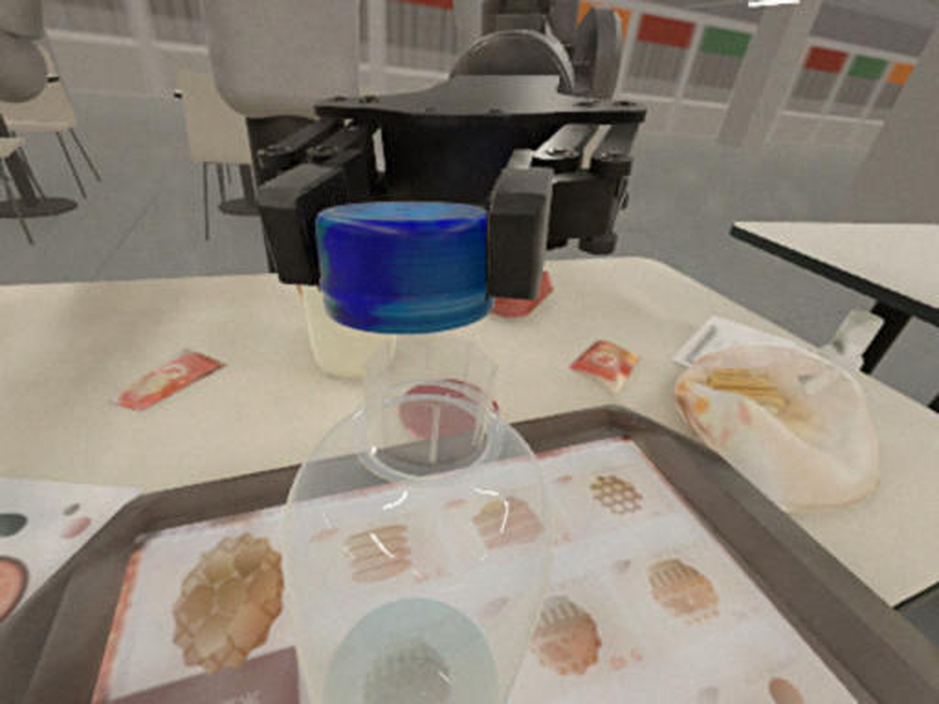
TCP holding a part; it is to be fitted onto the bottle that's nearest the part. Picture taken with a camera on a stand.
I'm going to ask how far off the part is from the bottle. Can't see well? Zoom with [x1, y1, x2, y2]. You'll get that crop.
[260, 130, 620, 490]
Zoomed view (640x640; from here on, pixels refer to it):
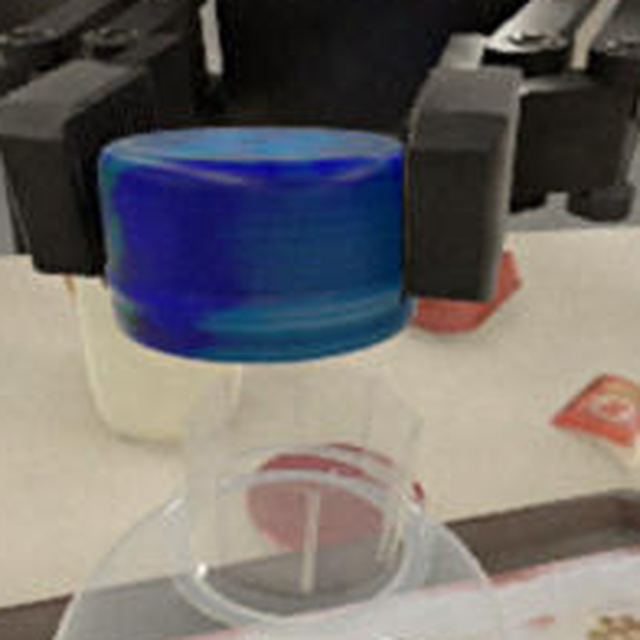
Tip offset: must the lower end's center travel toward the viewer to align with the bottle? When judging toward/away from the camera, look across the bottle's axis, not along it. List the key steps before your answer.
Lower end at (268, 310), bottle at (306, 419)
Gap along the axis ≈ 10.6 mm
Pushed straight on, it lands at (266, 394)
Its miss has a component of 23.5 px away from the viewer
Scale that way ≈ 4.95 px/mm
Offset = 23.5 / 4.95 = 4.7 mm
So: yes
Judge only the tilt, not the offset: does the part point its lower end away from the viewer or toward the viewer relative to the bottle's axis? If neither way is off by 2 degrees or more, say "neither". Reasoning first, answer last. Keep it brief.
If it were straight, the part would be seen about 64° from end-on
It's seen about 72° from end-on
Its tail end leans 72 - 64 = 8° away from the viewer, so its lower end points toward the viewer
So: toward
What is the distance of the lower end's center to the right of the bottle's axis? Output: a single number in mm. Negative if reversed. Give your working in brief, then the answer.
Lower end at (268, 310), bottle at (306, 419)
Gap along the axis ≈ 10.6 mm
Pushed straight on, it lands at (266, 394)
Its miss has a component of 41.0 px to the left
Scale that way ≈ 9.04 px/mm
Offset = 41.0 / 9.04 = 4.5 mm
So: -4.5
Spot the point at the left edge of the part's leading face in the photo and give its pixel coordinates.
(117, 312)
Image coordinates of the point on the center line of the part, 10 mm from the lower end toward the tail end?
(264, 215)
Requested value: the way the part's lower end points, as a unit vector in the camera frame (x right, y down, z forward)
[-0.01, 0.91, 0.42]
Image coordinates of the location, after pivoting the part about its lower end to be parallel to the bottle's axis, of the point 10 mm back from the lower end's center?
(271, 219)
